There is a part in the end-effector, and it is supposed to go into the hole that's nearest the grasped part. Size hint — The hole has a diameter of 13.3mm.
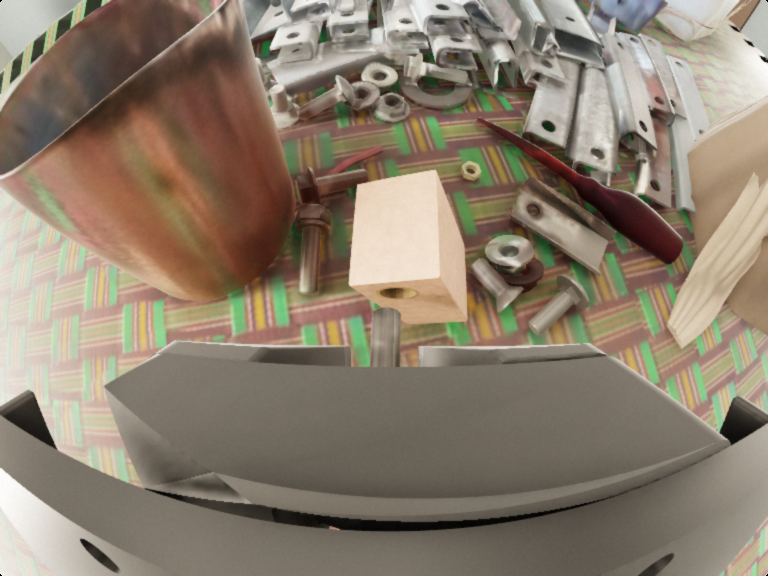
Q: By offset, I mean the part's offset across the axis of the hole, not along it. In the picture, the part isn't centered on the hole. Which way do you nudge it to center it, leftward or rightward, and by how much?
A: Rightward, 3.7 mm

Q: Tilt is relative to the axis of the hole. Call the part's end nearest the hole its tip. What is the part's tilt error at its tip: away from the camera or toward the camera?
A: The tip is off by 4° away from the camera.

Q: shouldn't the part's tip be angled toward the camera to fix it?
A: yes
